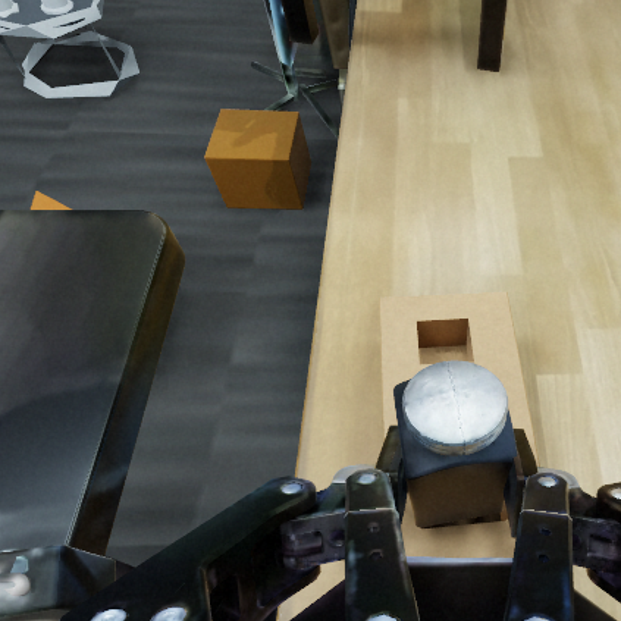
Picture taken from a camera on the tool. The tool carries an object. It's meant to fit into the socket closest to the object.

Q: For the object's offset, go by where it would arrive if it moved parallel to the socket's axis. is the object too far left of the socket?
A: yes

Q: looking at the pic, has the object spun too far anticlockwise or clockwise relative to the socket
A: anticlockwise

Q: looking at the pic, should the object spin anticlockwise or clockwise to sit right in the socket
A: clockwise

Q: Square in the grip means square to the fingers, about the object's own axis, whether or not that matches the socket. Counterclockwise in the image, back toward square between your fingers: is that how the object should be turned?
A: No

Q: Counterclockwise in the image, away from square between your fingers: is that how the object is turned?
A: Yes

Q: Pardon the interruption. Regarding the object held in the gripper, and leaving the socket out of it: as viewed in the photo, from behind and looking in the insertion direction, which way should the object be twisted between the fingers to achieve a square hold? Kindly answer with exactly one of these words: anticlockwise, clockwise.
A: clockwise
